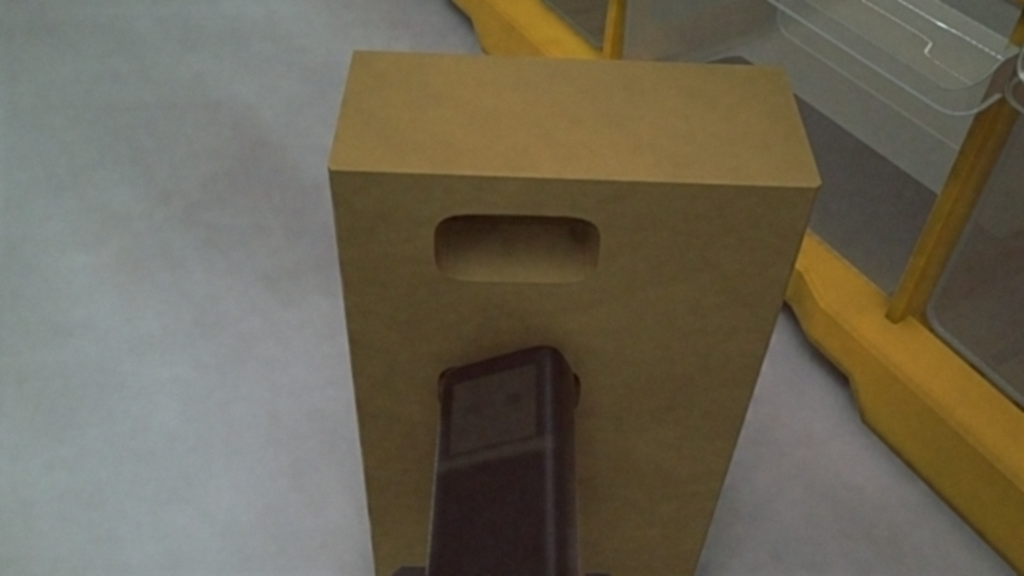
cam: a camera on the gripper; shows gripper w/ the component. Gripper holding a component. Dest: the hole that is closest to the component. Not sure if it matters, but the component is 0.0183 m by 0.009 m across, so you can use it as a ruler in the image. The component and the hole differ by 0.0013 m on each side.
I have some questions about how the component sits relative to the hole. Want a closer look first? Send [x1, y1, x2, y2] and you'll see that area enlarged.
[340, 136, 780, 576]
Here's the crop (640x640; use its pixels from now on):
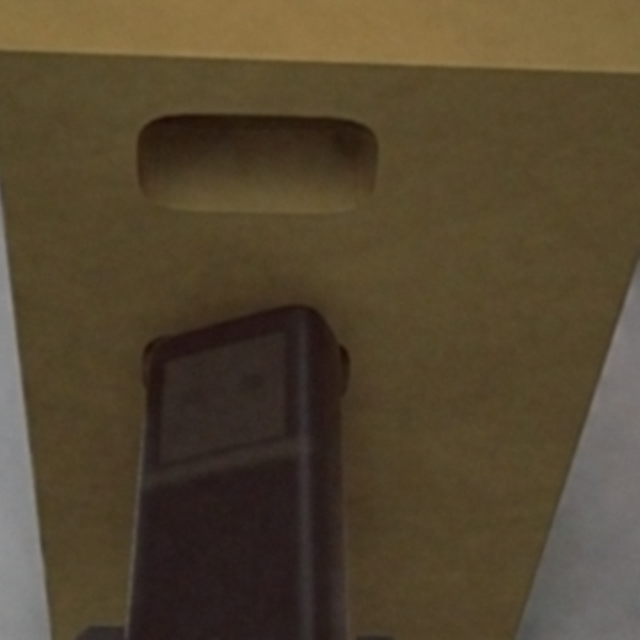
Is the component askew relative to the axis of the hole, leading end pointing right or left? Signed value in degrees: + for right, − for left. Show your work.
Leading end at (243, 341)
20 mm back along its center line: (239, 518)
If it were straight, that would be at (240, 517)
The difference has a component of 1.1 px left
At about 11.45 px/mm, that's 1.1 / 11.45 = 0.1 mm
Its rear end leans asin(0.1 / 20) = 0° that way
So: 0
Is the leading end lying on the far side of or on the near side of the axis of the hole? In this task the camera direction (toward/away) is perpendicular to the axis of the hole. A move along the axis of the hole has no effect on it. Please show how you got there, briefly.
Leading end at (243, 341), hole at (245, 372)
Gap along the axis ≈ 1.3 mm
Pushed straight in, it lands at (243, 331)
Its miss has a component of 40.9 px to the near side
Scale that way ≈ 6.49 px/mm
Offset = 40.9 / 6.49 = 6.3 mm
So: near side
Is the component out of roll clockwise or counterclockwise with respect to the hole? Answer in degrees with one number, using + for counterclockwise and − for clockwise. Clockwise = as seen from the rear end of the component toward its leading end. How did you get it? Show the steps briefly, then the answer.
Across its leading end, its midline runs from (158, 363) to (332, 319)
Matched to the hole, that would run from (149, 338) to (337, 345)
So it's rolled about 24° counterclockwise
So: 24
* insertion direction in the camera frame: [0.01, -0.71, 0.71]
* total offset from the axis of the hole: 6.3 mm
